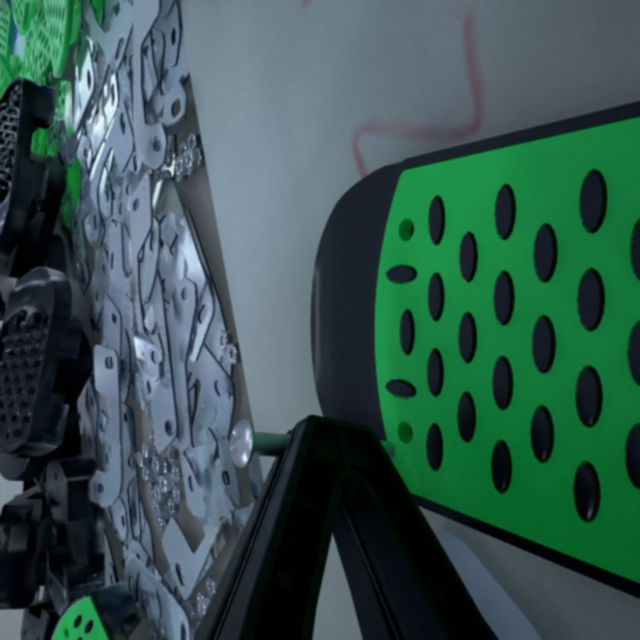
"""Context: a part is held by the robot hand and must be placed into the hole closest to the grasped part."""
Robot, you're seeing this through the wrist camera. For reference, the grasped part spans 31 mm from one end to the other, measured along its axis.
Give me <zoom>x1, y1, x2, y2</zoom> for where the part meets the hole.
<zoom>250, 320, 460, 530</zoom>
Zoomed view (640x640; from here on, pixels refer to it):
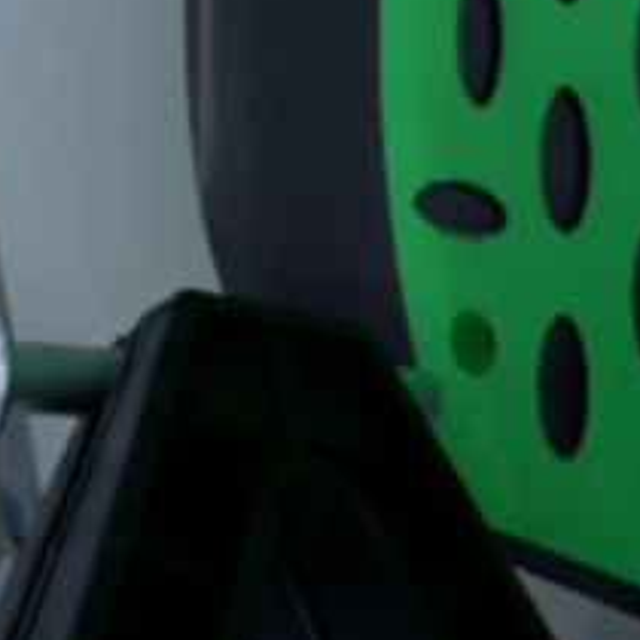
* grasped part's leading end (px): [424, 401]
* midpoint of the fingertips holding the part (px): [221, 376]
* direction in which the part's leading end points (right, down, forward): [0.87, 0.15, 0.47]
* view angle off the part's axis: 54.6°
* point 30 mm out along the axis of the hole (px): [56, 415]
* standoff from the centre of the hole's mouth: 4.5 mm
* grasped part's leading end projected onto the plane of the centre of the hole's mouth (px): [479, 390]
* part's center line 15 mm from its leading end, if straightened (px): [222, 440]
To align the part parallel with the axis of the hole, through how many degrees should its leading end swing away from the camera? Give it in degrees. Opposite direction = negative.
+2.8
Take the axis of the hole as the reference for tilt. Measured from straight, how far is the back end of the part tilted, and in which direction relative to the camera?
2.8°, away from the camera
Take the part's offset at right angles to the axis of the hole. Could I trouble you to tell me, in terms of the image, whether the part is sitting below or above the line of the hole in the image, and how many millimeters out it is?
Below, 3.0 mm
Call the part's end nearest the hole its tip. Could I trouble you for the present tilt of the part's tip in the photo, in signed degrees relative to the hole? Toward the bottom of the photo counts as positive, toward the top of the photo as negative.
+11.4°
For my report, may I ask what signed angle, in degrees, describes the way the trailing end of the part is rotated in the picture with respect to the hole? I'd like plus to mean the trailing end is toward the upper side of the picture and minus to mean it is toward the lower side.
+11.4°
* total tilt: 11.8°
